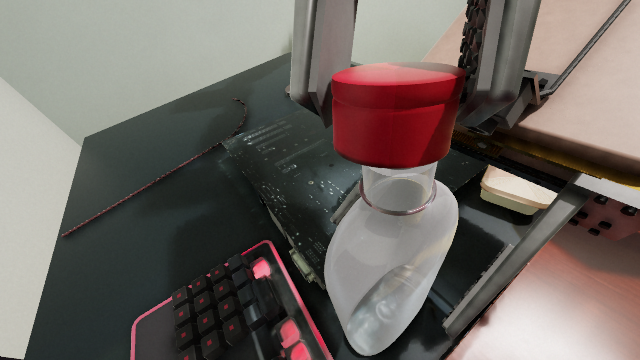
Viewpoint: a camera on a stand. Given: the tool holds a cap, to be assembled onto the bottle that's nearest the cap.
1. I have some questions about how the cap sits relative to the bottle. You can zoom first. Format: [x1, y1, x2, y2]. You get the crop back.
[220, 40, 490, 310]
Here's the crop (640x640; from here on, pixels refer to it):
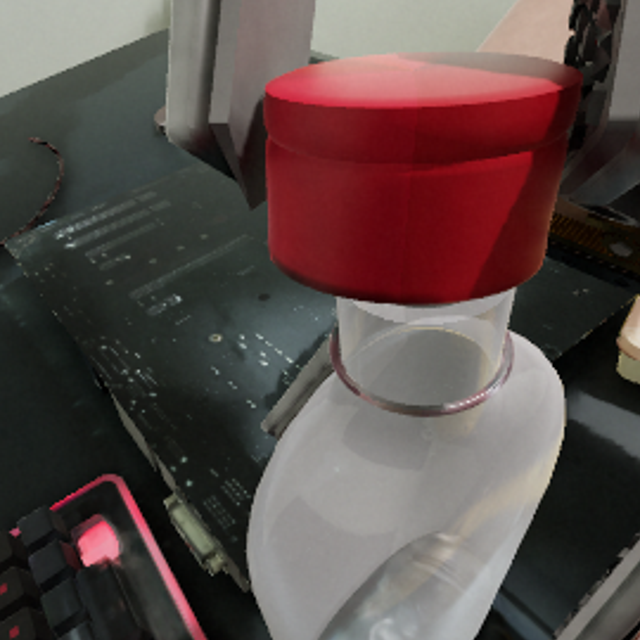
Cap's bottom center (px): (396, 239)
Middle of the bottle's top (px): (422, 262)
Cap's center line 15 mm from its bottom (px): (409, 101)
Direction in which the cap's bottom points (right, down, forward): [0.08, 0.84, 0.54]
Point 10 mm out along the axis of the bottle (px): (425, 202)
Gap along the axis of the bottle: 12.2 mm
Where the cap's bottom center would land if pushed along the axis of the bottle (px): (395, 314)
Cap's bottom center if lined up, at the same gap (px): (426, 187)
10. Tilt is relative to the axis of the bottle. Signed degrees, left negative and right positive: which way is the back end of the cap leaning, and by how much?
+3°
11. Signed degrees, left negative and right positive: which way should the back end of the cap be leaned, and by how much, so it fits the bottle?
-3°
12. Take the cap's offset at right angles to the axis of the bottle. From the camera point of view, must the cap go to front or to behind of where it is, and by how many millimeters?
To behind, 10.8 mm
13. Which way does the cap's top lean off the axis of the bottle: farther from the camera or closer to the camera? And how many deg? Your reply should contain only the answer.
Farther, 13°
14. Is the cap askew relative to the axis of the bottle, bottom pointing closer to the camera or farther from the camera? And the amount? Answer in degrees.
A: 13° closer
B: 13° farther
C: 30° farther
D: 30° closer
A
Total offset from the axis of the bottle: 11.3 mm
